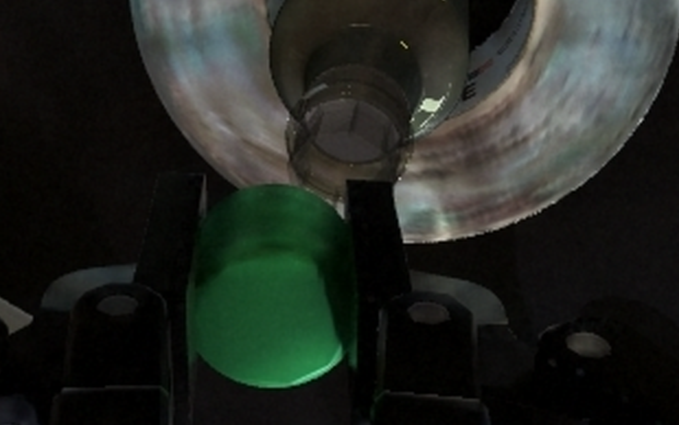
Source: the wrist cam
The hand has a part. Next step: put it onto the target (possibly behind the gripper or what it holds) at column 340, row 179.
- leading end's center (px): [273, 252]
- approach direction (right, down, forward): [0.14, -0.38, 0.91]
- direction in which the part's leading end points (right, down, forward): [-0.01, -0.42, 0.91]
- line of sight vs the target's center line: 27°
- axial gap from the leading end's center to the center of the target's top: 34.0 mm
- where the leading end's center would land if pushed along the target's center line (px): [301, 161]

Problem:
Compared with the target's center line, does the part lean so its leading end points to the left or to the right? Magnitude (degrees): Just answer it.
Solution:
left, 9°

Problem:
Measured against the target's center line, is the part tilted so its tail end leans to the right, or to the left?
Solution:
right

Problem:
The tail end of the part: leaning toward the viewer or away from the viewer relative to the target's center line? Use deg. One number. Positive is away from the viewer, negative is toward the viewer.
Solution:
0
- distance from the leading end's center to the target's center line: 7.9 mm
